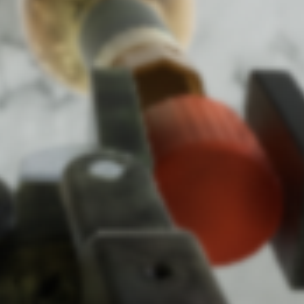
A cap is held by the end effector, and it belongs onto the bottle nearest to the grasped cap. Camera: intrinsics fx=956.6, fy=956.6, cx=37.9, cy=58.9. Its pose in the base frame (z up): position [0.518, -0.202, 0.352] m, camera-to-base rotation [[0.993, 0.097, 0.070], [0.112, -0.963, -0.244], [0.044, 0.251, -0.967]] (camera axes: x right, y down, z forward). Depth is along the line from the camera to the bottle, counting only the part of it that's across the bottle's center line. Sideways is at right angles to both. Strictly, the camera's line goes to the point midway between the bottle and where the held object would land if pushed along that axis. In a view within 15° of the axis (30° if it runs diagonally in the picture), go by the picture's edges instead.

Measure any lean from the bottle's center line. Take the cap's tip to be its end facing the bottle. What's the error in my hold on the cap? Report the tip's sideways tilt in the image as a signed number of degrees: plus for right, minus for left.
4°

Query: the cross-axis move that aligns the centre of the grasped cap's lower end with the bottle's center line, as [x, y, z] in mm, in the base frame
[-2.1, 2.9, 0.0]

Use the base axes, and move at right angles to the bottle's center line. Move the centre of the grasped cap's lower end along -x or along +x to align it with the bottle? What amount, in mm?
-x, 2 mm

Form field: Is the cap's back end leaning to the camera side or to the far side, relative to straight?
The back end leans 6° to the far side.

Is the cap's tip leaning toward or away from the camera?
It's leaning toward the camera.

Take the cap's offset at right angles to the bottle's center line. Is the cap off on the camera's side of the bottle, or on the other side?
the other side

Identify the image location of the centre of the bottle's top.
(160, 104)

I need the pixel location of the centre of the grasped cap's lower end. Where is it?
(188, 154)

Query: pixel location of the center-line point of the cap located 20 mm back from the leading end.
(210, 215)

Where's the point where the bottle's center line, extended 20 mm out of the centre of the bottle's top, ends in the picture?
(179, 139)

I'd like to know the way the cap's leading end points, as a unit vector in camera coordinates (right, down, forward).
[-0.03, -0.38, 0.93]

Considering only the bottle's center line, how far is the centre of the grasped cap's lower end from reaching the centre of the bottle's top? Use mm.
19 mm

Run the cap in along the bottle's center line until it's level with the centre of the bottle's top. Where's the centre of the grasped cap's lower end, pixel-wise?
(168, 119)

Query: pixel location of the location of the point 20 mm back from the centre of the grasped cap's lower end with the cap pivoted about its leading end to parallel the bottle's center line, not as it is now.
(213, 199)
